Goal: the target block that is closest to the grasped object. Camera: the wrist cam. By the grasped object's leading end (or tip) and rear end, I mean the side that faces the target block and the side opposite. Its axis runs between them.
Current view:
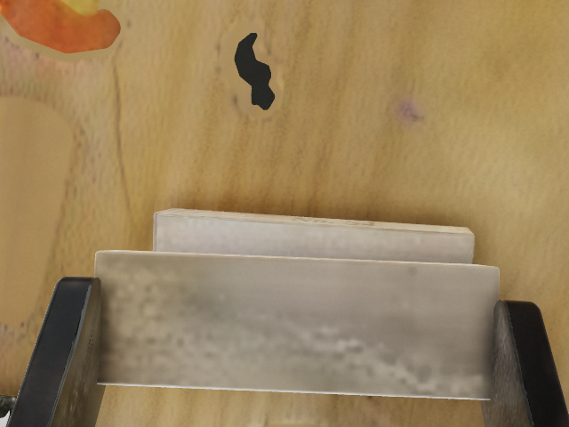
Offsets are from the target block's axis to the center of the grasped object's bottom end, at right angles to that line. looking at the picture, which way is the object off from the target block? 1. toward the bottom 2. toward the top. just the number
1
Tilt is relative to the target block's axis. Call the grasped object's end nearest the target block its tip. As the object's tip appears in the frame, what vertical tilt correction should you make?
Tip tilted up
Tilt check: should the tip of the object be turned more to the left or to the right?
right
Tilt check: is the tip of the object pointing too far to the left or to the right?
left
